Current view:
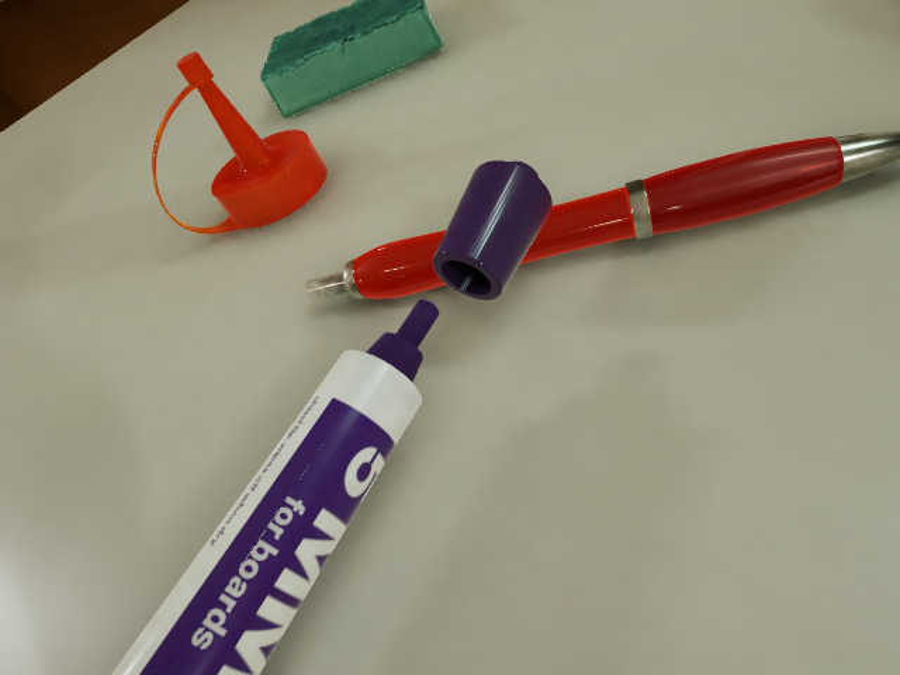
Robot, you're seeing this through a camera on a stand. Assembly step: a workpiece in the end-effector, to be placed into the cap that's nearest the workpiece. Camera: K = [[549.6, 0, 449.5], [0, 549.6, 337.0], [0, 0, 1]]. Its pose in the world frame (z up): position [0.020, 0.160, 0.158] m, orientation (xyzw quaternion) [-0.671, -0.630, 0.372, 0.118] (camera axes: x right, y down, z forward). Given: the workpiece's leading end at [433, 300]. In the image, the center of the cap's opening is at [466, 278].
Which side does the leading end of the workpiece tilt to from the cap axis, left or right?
Right

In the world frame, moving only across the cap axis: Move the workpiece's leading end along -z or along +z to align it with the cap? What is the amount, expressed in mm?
-z, 2.1 mm

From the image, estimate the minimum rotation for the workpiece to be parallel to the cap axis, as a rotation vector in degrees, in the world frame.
[3, 5, 0]

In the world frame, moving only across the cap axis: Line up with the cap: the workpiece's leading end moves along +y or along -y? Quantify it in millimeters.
+y, 2.7 mm

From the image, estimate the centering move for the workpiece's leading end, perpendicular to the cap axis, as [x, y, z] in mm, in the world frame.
[1.1, 2.7, -2.1]

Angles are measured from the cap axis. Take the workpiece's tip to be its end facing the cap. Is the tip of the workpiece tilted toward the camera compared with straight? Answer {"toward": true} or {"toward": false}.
{"toward": false}

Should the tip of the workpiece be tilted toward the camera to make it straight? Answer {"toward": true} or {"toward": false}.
{"toward": true}

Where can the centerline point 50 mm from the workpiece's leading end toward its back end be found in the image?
[279, 533]

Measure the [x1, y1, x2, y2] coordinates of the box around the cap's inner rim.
[441, 260, 491, 294]

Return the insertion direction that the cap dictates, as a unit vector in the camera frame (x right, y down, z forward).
[0.44, -0.82, 0.36]

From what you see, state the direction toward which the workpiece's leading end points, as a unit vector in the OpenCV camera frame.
[0.47, -0.77, 0.43]

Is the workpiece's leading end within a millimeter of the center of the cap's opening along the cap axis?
No

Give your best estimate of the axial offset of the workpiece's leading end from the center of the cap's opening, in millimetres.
7.8 mm

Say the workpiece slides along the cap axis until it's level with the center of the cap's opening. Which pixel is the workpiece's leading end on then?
[450, 270]
